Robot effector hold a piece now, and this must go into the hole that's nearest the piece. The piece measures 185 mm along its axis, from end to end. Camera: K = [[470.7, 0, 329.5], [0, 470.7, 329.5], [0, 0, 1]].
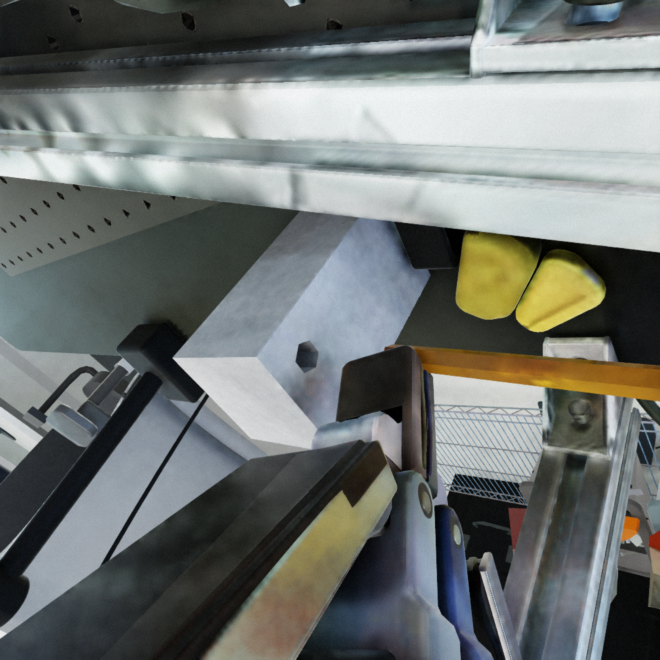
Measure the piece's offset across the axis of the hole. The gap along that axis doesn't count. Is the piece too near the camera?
No
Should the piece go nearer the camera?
Yes
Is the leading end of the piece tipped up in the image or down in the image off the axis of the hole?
Up
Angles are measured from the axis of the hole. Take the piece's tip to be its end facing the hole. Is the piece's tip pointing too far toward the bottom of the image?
No
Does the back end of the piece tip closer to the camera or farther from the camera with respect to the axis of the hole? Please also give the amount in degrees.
Closer, 2.7 deg
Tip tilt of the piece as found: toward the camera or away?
As found, the tip is tilted 2.7° away from the camera.
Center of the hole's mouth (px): (307, 356)
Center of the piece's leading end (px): (388, 355)
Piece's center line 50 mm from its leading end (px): (570, 373)
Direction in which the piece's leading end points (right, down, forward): [-0.70, -0.04, 0.71]
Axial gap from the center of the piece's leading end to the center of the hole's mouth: 0.0290 m
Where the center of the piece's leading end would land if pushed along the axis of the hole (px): (317, 356)
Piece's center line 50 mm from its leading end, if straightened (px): (574, 353)
